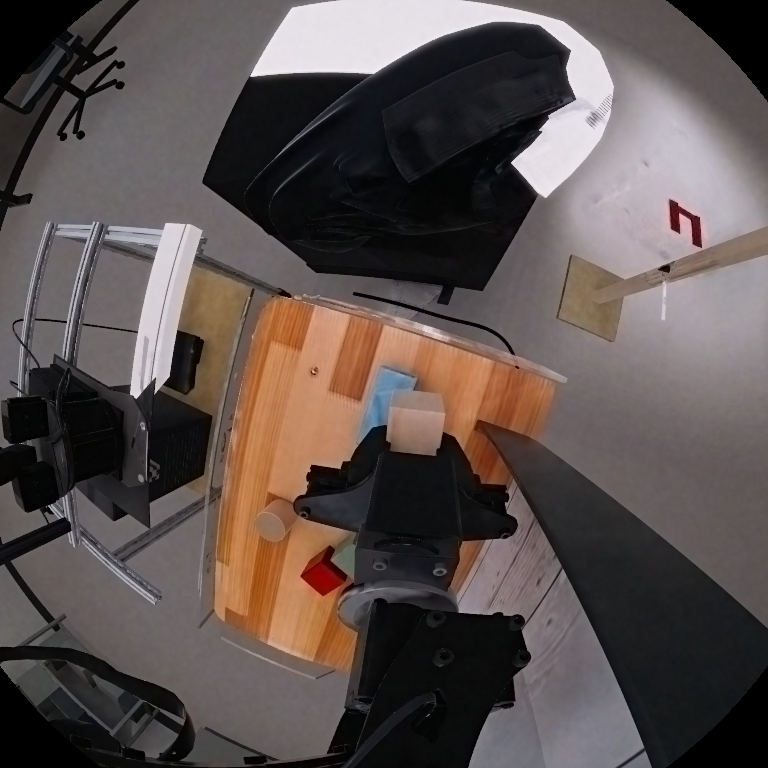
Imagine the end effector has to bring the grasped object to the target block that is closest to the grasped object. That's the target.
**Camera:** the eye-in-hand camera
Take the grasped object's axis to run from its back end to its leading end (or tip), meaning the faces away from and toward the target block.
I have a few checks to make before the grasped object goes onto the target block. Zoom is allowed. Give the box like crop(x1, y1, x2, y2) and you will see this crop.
crop(260, 340, 480, 560)
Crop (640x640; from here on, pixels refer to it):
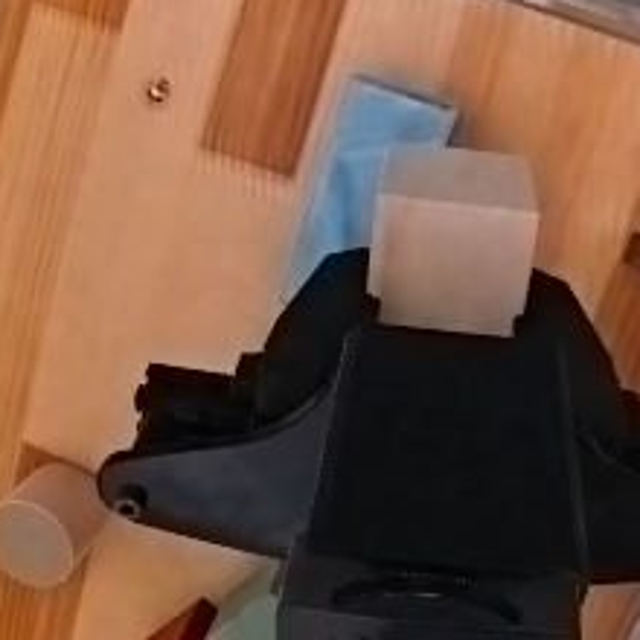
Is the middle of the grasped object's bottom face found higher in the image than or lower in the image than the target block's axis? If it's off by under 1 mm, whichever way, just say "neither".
lower
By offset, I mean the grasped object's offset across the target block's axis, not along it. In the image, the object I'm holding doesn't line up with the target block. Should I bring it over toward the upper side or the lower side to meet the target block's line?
upper
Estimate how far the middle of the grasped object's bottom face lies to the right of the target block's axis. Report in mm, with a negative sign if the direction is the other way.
19.3
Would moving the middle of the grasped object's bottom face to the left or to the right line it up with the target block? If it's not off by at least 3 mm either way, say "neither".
left
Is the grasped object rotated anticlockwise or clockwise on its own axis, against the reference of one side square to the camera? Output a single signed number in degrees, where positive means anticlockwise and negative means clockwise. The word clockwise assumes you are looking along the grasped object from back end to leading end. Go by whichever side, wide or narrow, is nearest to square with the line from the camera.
-4
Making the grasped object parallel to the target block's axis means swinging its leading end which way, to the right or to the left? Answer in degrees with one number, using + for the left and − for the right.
-1
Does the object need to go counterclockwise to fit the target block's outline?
No
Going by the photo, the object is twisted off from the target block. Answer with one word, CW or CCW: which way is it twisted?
CCW
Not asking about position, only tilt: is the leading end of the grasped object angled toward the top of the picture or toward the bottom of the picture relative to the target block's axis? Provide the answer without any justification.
up
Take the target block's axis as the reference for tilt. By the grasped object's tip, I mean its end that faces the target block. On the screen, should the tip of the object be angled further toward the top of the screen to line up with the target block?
No
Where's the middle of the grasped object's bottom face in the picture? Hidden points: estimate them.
(442, 279)
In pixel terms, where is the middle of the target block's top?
(367, 209)
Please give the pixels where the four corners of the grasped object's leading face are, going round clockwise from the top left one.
(388, 138), (531, 154), (488, 401), (362, 387)
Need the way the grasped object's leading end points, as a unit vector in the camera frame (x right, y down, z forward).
[0.11, -0.33, 0.94]
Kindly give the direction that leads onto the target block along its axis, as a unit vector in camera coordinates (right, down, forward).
[0.12, -0.07, 0.99]
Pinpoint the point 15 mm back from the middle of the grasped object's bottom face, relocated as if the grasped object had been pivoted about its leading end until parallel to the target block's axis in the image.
(439, 296)
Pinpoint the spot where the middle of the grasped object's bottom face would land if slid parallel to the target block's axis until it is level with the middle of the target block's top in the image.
(446, 253)
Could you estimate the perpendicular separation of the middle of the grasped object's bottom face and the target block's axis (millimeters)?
22.0 mm
